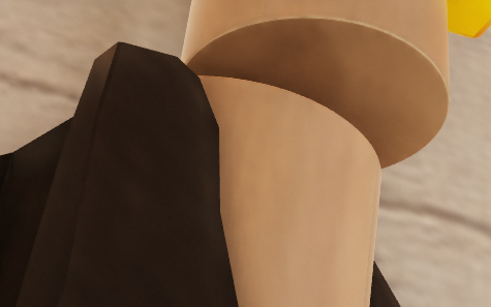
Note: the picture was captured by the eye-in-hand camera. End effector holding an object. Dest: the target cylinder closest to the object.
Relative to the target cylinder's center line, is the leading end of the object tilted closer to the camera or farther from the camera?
Closer
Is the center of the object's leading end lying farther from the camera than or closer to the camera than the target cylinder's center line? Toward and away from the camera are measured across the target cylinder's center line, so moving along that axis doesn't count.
Closer
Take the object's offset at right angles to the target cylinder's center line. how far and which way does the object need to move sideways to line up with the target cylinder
7.0 mm right
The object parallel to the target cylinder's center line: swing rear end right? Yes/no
Yes
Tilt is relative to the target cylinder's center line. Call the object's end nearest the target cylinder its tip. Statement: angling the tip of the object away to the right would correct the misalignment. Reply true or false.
false
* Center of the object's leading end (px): [231, 162]
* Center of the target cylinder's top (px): [306, 111]
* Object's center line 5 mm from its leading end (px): [222, 206]
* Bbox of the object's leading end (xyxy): [91, 72, 381, 226]
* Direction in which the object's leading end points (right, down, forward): [0.22, -0.88, 0.41]
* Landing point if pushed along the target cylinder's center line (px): [242, 91]
